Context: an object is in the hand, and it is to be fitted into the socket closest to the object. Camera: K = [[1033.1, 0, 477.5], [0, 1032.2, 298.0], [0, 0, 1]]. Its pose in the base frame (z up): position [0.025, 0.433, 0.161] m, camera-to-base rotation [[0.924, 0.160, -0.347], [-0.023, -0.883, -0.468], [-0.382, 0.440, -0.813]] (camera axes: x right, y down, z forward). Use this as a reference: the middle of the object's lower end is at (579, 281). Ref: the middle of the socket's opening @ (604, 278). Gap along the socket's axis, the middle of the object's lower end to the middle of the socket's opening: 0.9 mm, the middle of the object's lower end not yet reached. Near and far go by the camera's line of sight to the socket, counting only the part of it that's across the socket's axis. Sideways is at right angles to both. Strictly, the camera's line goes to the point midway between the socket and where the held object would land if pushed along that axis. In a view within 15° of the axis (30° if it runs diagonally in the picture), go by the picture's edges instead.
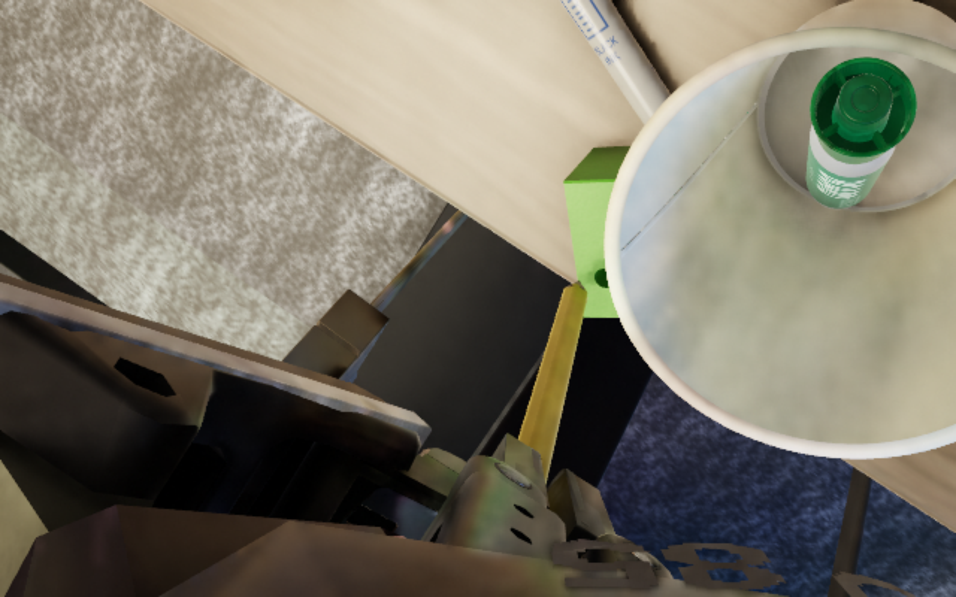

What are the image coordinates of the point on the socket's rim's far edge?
(599, 285)

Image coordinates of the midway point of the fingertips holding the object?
(517, 508)

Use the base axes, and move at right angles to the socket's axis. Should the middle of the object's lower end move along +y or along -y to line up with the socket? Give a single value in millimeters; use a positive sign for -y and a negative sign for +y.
-1.9

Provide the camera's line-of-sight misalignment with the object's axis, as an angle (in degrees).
16

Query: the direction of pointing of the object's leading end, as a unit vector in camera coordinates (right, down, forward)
[0.16, -0.29, 0.94]

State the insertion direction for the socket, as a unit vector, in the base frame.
[0.00, 0.00, -1.00]

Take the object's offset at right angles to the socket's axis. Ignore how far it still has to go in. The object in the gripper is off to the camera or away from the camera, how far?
Away from the camera, 5.3 mm.

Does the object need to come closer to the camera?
Yes.

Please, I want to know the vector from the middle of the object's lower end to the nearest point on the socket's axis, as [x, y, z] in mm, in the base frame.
[7.6, 1.9, 0.0]

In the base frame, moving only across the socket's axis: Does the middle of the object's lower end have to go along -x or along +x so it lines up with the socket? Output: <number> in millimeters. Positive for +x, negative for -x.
7.6

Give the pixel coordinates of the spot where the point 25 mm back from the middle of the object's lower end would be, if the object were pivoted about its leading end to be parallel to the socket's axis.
(552, 319)

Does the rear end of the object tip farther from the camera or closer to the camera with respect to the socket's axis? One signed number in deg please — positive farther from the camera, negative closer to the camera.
-16

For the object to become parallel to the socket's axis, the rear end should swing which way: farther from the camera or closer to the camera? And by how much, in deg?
16° farther

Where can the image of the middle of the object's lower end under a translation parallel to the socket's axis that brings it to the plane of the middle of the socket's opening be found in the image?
(579, 280)

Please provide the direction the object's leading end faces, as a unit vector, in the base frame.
[-0.22, -0.19, -0.96]

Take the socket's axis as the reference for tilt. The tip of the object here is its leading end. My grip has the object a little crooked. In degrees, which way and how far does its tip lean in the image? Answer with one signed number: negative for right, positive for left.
6°

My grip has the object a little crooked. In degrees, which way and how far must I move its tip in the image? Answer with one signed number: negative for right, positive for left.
-6°

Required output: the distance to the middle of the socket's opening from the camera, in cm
30.9 cm
